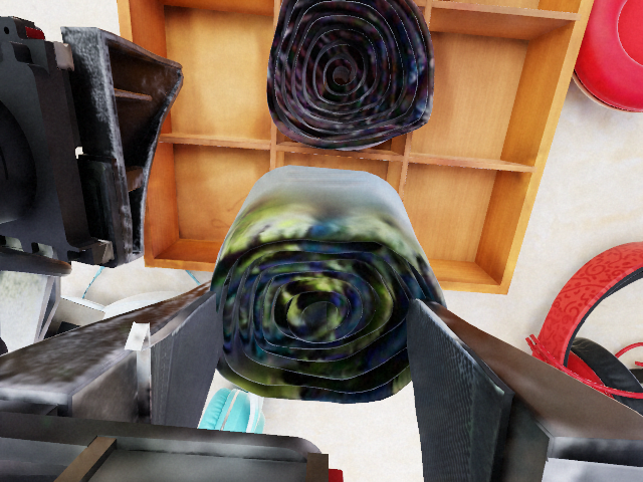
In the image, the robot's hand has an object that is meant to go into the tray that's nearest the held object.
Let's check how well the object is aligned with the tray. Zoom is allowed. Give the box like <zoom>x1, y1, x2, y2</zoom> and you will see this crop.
<zoom>150, 30, 540, 420</zoom>
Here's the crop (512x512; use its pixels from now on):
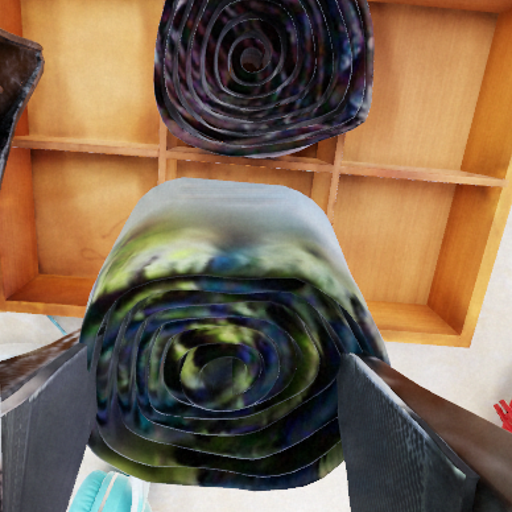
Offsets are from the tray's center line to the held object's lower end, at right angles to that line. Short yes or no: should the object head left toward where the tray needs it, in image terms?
No
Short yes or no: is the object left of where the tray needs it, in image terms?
Yes
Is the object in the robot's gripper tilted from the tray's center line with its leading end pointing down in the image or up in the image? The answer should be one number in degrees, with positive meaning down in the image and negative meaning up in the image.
-12
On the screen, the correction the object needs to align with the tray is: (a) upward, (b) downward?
(b) downward
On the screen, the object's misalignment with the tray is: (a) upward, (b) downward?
(a) upward
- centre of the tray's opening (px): [242, 246]
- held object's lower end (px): [229, 278]
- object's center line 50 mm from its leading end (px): [224, 366]
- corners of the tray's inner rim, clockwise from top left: [165, 158], [333, 171], [309, 324], [160, 313]
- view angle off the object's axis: 31 degrees
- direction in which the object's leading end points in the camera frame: [0.04, -0.51, 0.86]
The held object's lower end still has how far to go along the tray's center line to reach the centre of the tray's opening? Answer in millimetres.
Unclear at this size: about 52 to 76 mm. A closer look would help.
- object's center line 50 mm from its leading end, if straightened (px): [230, 337]
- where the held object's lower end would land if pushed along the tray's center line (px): [229, 242]
